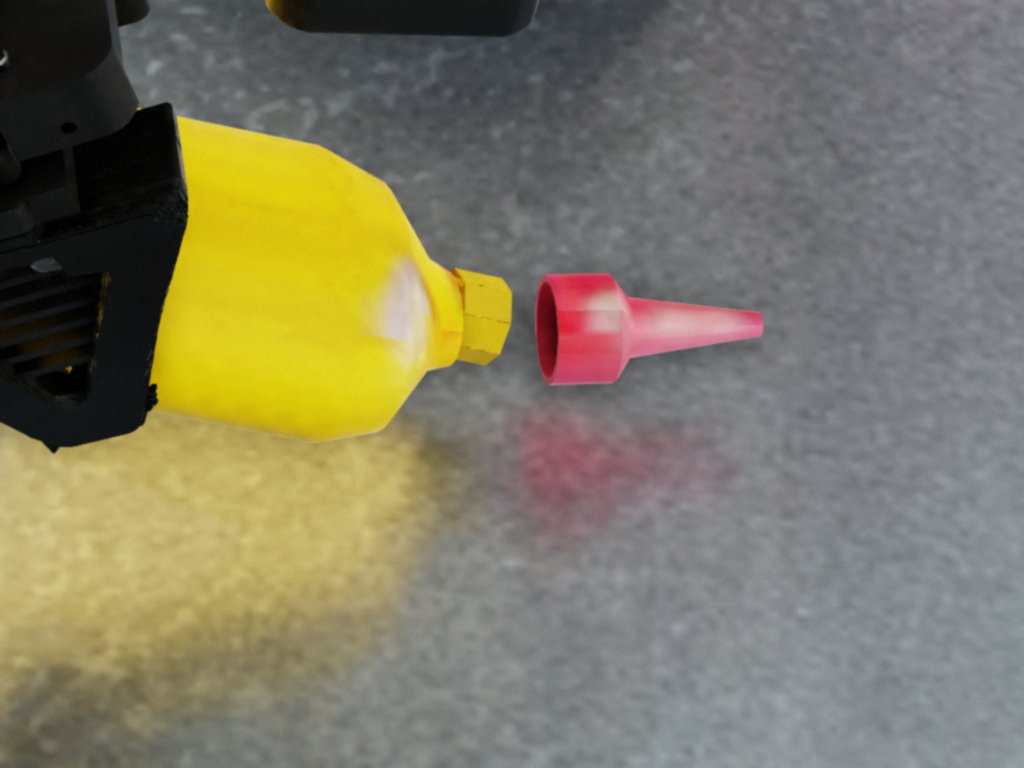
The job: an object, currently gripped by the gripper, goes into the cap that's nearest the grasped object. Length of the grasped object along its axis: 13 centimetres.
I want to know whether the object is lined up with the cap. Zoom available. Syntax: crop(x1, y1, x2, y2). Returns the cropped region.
crop(230, 130, 700, 600)
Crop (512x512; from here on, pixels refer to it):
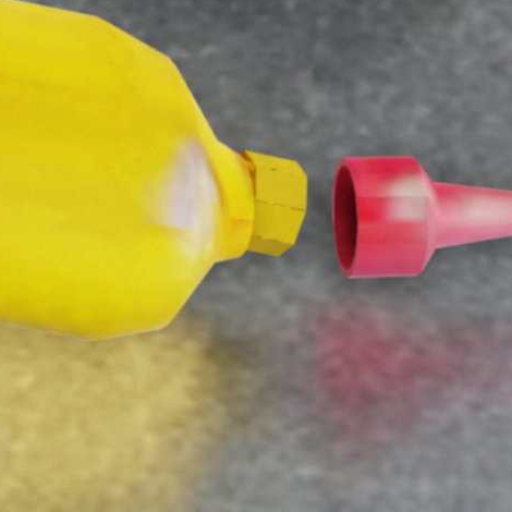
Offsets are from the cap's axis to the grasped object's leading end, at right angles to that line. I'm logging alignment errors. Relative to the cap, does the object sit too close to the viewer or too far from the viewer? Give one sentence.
It sits too far from the viewer.
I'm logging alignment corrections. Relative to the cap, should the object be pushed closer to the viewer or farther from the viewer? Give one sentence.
It should be pushed closer to the viewer.
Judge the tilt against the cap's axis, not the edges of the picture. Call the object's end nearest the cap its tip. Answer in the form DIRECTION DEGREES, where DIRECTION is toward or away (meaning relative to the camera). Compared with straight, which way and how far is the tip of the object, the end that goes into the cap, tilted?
away 13
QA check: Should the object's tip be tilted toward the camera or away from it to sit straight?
The tip should be tilted 13° toward the camera.
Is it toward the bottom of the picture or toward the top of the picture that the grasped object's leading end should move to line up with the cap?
down
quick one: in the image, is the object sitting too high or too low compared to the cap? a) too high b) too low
a
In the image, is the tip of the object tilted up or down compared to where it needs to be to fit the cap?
down
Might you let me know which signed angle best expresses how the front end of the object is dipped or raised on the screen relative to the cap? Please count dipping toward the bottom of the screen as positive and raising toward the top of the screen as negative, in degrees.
+12°
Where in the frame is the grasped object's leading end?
(287, 209)
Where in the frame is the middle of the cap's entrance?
(346, 217)
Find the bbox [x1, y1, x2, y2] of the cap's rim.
[336, 165, 356, 270]
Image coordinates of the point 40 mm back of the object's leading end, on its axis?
(55, 160)
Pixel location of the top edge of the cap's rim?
(345, 164)
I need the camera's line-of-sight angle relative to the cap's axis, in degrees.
79°
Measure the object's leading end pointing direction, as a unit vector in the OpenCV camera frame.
[0.90, 0.18, 0.40]
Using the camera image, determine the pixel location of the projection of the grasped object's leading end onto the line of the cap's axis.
(289, 219)
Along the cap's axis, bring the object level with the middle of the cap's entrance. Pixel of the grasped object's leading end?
(344, 207)
